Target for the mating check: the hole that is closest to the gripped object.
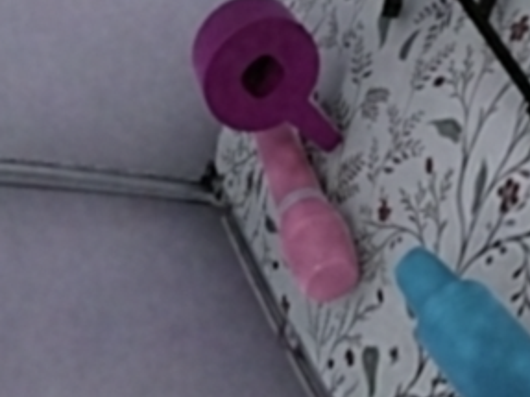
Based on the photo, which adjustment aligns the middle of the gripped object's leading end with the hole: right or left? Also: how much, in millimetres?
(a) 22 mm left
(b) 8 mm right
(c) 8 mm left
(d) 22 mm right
c
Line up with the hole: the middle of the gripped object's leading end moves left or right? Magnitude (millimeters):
left, 8 mm
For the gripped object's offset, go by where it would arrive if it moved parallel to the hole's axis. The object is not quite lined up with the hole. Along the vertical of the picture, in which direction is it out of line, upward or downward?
Upward
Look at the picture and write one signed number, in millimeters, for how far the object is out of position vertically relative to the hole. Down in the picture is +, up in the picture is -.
-4 mm
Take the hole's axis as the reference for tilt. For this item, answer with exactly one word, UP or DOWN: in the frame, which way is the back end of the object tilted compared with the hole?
UP
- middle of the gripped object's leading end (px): (412, 264)
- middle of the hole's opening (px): (263, 76)
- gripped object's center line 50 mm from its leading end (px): (474, 339)
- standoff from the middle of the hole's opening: 202 mm
